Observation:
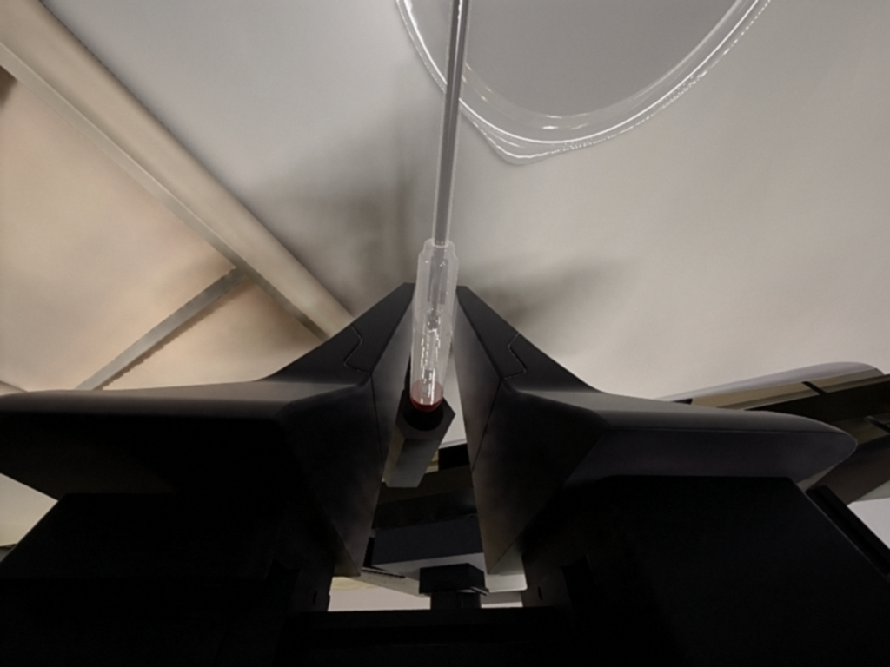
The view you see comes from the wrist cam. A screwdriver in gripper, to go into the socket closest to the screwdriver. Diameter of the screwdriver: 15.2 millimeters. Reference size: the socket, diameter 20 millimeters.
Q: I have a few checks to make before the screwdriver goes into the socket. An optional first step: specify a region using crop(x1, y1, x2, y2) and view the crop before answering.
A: crop(380, 330, 520, 470)
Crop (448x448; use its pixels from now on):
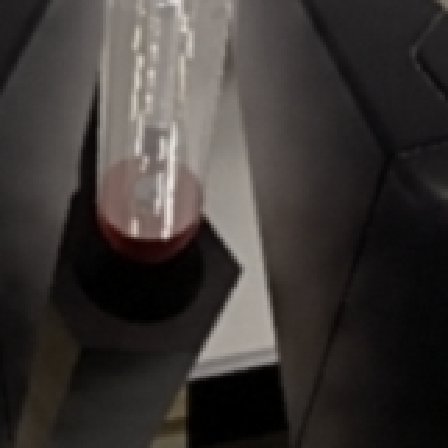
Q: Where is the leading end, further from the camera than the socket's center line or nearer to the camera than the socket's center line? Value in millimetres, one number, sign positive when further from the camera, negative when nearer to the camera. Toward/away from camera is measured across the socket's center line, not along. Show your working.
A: Leading end at (147, 230), socket at (138, 260)
Gap along the axis ≈ 2.7 mm
Pushed straight in, it lands at (143, 241)
Its miss has a component of 19.4 px further from the camera
Scale that way ≈ 5.67 px/mm
Offset = 19.4 / 5.67 = 3.4 mm
Answer: 3.4
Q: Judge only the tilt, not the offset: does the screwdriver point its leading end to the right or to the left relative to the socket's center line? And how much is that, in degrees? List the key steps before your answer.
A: Leading end at (147, 230)
30 mm back along its center line: (159, 90)
If it were straight, that would be at (200, 95)
The difference has a component of 39.6 px to the left
At about 7.88 px/mm, that's 39.6 / 7.88 = 5.0 mm
Its rear end leans asin(5.0 / 30) = 10° that way, so its leading end points to the right
Answer: Right, 10°
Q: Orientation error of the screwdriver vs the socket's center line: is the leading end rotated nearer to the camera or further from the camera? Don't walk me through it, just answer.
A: Further
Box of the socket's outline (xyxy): [71, 203, 204, 322]
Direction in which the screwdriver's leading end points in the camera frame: [-0.10, 0.76, 0.65]
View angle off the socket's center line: 35°
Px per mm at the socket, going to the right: 6.8
